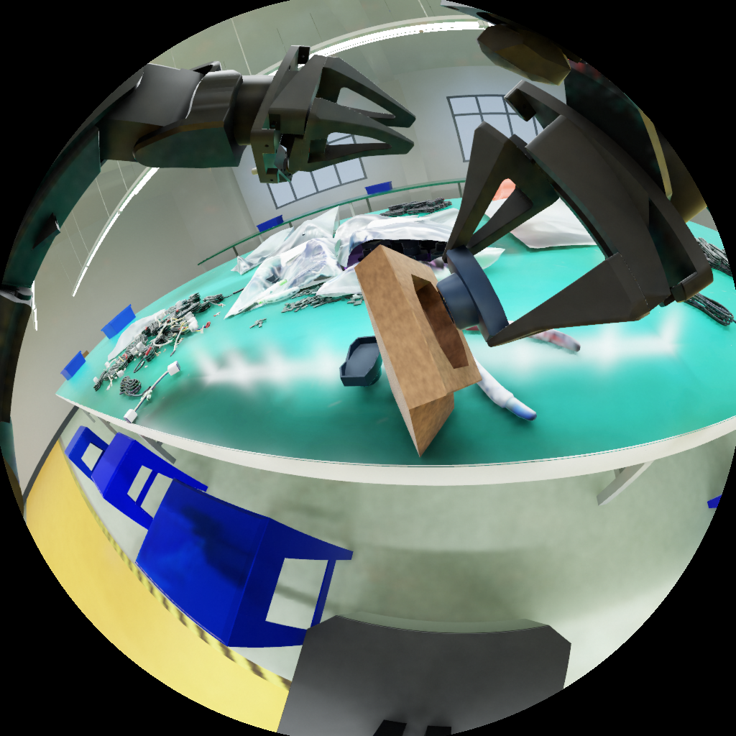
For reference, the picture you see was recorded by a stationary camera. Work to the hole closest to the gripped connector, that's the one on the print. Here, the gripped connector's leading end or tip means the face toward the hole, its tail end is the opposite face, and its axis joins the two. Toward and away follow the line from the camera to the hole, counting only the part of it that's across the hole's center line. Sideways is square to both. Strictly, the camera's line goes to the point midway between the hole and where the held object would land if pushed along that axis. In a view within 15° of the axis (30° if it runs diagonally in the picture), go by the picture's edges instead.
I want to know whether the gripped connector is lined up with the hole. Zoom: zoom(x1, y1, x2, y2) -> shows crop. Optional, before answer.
zoom(330, 190, 530, 390)
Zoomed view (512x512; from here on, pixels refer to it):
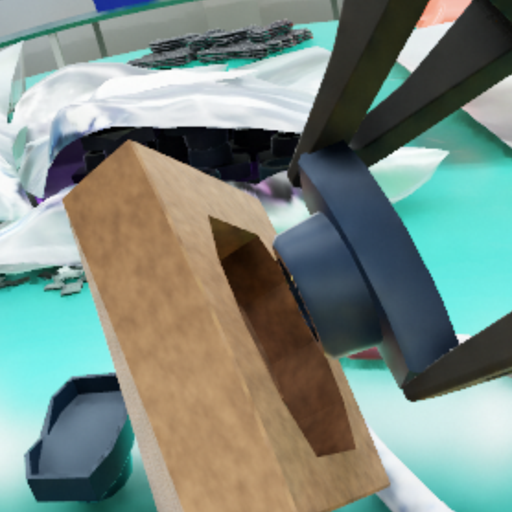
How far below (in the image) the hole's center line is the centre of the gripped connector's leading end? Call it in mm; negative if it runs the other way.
-5
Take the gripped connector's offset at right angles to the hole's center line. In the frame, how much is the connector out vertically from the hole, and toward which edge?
5 mm, toward the top edge
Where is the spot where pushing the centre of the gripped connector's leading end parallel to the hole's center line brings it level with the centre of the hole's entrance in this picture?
(271, 315)
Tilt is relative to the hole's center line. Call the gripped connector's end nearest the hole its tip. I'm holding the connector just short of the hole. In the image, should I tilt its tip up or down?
Down
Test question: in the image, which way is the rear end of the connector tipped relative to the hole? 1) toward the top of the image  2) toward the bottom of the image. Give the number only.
2
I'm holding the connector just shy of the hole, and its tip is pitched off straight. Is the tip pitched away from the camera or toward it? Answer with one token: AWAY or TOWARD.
TOWARD
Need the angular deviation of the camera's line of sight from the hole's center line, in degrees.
70
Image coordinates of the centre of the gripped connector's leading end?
(298, 299)
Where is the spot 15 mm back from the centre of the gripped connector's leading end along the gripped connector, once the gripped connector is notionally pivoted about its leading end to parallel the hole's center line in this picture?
(358, 263)
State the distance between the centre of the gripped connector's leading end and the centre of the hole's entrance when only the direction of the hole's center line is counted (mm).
7
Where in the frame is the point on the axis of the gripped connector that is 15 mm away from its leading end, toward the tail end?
(363, 271)
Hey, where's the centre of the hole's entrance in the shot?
(286, 332)
